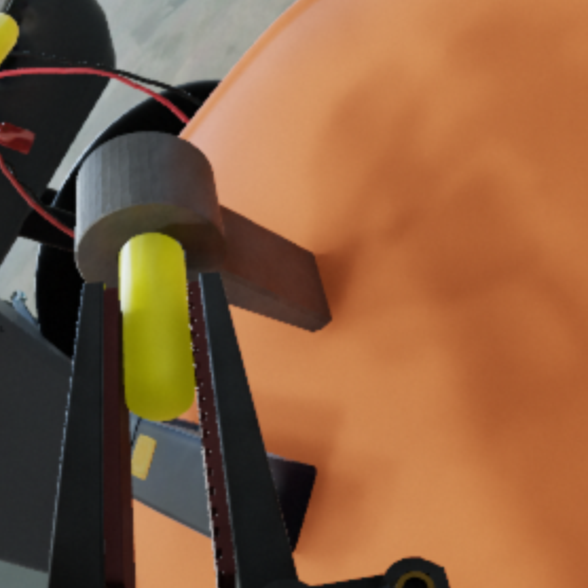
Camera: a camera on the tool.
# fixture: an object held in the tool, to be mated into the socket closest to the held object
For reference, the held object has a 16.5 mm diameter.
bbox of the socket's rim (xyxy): [117, 234, 185, 280]
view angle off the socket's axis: 47°
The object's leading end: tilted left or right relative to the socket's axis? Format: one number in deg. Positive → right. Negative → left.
1
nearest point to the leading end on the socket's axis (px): (152, 269)
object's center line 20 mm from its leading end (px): (154, 311)
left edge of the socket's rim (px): (116, 260)
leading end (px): (151, 256)
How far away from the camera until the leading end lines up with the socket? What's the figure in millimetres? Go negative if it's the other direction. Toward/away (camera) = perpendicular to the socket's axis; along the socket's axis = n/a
4.9
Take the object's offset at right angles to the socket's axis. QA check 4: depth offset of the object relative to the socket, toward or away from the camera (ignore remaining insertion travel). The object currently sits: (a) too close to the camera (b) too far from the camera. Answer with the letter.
a
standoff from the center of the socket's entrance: 4.0 mm
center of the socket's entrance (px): (151, 258)
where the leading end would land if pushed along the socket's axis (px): (150, 245)
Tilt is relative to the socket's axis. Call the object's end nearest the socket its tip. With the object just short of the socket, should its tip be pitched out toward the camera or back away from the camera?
Out toward the camera
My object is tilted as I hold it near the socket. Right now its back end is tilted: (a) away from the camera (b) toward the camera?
b
